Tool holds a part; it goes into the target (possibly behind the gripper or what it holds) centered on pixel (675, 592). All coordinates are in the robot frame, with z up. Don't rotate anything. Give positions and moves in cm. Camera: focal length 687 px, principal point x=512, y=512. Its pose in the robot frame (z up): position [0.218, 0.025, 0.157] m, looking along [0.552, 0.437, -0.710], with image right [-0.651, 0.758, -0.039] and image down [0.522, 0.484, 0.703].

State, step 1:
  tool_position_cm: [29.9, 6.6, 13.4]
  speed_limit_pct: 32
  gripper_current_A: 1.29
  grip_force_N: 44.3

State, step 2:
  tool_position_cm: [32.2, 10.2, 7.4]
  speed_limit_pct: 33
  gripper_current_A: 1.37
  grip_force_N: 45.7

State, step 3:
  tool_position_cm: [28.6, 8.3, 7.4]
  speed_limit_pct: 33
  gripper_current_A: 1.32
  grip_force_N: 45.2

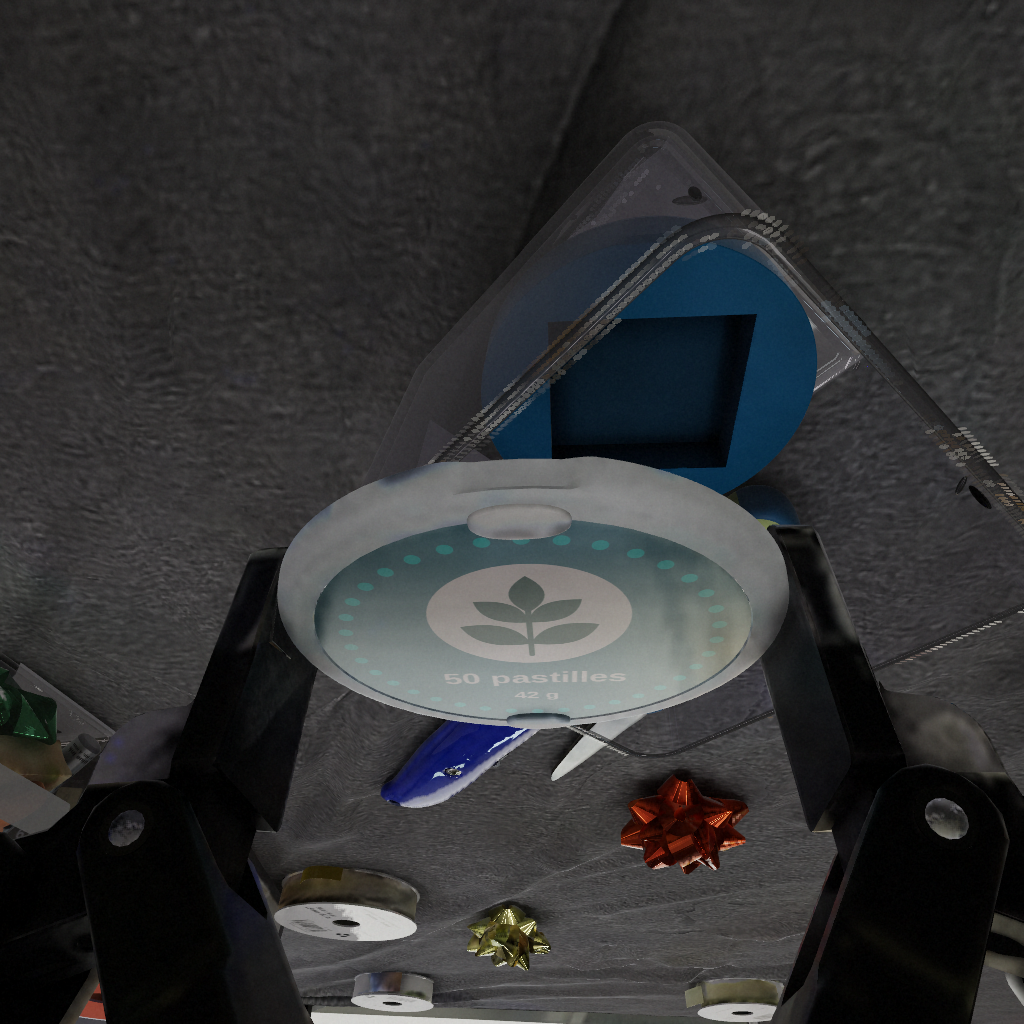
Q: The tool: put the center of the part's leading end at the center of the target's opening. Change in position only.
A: [-1.1, 2.5, -1.2]
